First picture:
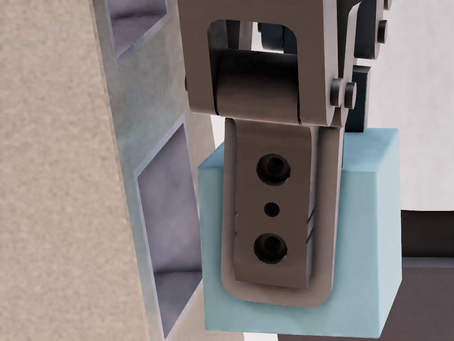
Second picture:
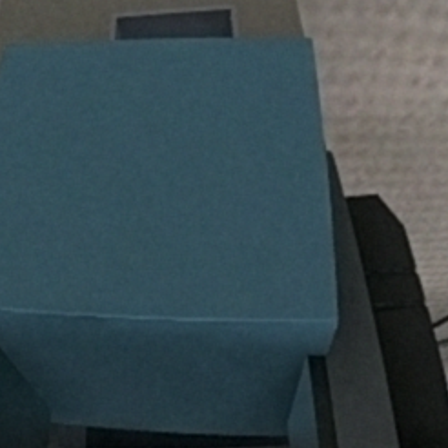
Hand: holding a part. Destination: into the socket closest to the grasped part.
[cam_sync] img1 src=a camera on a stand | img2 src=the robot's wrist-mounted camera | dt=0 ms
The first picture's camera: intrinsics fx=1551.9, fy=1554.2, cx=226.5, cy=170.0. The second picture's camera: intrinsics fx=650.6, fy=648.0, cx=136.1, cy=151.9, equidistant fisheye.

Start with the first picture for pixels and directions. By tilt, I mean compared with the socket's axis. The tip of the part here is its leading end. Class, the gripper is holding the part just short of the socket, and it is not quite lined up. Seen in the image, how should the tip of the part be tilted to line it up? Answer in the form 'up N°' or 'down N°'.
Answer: down 5°

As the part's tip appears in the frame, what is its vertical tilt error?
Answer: Tip tilted up

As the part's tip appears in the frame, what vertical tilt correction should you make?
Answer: Tip tilted down

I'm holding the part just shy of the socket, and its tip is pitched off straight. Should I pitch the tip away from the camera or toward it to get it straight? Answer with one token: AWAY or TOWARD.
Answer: AWAY

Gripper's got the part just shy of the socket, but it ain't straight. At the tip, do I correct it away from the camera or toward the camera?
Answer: Away
